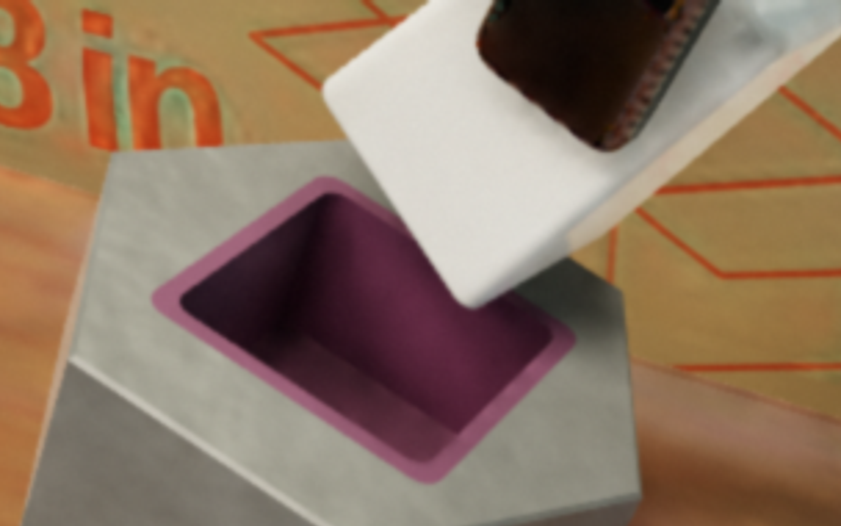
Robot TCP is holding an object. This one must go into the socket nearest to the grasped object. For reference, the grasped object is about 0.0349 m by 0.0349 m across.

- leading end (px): (465, 165)
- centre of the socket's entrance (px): (374, 319)
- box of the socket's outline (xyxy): [170, 187, 559, 469]
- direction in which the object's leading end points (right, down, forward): [-0.67, 0.40, 0.63]
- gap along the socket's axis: 10.5 mm
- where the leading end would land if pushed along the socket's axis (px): (441, 225)

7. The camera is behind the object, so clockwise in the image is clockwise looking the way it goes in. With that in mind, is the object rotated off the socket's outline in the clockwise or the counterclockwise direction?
It's rotated off in the clockwise direction.

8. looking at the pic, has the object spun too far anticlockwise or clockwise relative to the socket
clockwise

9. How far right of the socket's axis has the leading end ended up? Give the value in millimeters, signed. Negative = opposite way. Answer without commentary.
3.4

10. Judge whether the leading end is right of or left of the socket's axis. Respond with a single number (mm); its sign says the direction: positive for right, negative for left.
3.4

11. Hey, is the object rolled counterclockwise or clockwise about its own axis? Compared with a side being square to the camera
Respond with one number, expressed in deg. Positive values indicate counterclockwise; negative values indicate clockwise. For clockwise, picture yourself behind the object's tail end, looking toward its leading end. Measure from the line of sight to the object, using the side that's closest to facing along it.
-8

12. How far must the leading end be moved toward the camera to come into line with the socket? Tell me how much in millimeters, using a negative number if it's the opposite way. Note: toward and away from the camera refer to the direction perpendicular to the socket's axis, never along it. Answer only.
25.1

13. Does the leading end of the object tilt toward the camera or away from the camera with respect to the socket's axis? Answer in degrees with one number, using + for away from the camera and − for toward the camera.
10

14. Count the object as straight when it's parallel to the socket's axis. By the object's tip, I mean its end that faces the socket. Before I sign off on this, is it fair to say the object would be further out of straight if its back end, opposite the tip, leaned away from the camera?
No

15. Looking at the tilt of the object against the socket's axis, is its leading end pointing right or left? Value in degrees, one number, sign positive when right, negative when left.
-22

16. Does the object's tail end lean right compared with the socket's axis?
yes
